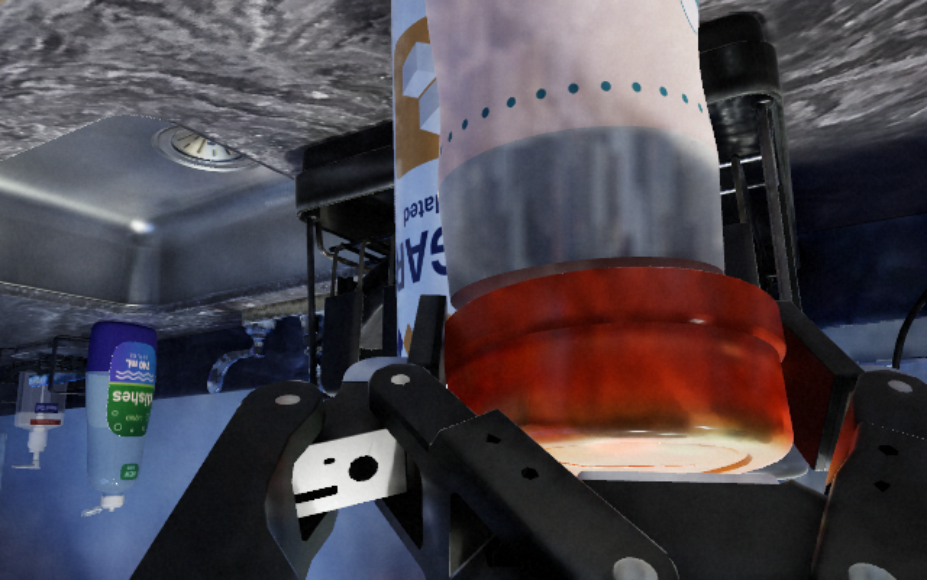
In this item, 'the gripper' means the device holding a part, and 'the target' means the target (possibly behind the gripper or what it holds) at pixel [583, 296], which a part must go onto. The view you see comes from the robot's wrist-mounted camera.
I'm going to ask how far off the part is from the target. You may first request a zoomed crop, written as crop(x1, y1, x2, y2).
crop(387, 10, 927, 550)
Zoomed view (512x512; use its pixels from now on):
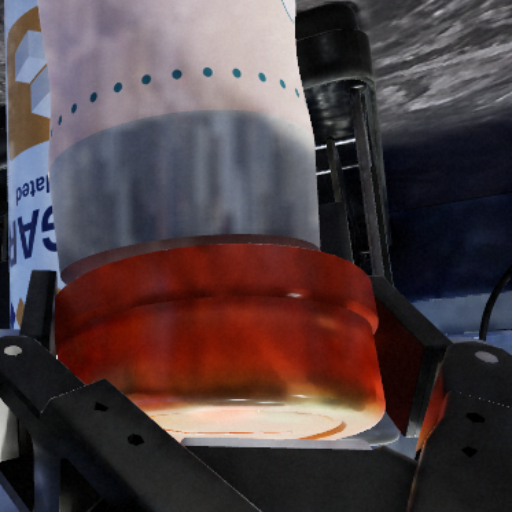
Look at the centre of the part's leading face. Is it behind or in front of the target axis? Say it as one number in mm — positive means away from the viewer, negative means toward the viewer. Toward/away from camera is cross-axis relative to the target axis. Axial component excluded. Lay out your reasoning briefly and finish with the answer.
Leading end at (204, 307), target at (186, 271)
Gap along the axis ≈ 8.4 mm
Pushed straight on, it lands at (201, 274)
Its miss has a component of 3.7 px away from the viewer
Scale that way ≈ 0.84 px/mm
Offset = 3.7 / 0.84 = 4.4 mm
Final answer: +4.4
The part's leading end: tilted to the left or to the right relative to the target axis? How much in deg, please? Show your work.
Leading end at (204, 307)
30 mm back along its center line: (215, 430)
If it were straight, that would be at (216, 432)
The difference has a component of 0.7 px to the left
At about 4.38 px/mm, that's 0.7 / 4.38 = 0.2 mm
Its rear end leans asin(0.2 / 30) = 0° that way
Final answer: 0°
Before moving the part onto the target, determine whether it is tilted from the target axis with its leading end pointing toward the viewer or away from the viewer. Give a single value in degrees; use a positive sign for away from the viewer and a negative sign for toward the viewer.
+11
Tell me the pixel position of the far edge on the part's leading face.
(207, 349)
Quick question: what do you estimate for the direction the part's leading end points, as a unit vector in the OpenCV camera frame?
[0.00, -0.91, 0.41]
